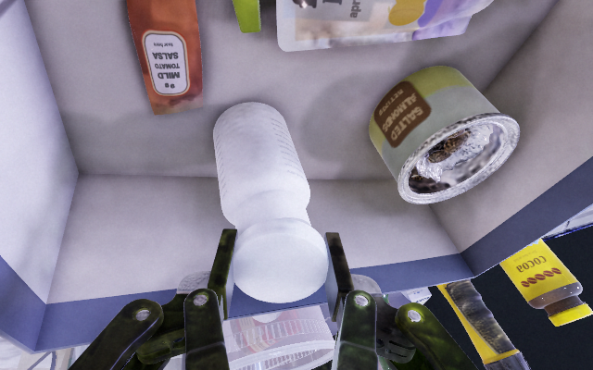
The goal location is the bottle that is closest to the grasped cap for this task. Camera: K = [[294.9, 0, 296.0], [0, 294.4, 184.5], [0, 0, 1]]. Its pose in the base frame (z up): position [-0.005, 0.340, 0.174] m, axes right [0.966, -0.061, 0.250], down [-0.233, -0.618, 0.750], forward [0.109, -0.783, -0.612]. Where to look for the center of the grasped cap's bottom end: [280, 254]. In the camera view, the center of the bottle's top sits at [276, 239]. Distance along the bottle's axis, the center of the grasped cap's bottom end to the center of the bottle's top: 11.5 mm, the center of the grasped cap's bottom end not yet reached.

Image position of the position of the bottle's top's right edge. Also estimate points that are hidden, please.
[312, 230]

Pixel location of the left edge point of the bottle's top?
[238, 249]

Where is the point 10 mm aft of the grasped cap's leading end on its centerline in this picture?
[280, 269]

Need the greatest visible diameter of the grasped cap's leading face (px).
93 px

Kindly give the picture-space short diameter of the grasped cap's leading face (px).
67 px

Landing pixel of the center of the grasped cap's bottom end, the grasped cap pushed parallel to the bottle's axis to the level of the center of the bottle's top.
[275, 235]

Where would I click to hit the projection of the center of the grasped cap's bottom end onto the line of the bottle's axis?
[280, 258]

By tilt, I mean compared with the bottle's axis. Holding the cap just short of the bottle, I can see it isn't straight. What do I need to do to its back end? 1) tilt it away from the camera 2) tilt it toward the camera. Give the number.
1

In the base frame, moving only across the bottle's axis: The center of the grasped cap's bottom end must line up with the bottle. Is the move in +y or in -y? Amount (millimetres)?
-y, 5 mm

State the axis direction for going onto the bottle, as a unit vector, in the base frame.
[0.00, 0.00, -1.00]

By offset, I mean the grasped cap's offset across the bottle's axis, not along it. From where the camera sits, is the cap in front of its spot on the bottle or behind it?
in front

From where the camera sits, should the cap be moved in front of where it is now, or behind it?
behind

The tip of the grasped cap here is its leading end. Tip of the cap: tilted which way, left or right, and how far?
10° to the right

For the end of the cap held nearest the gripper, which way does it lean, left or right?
left
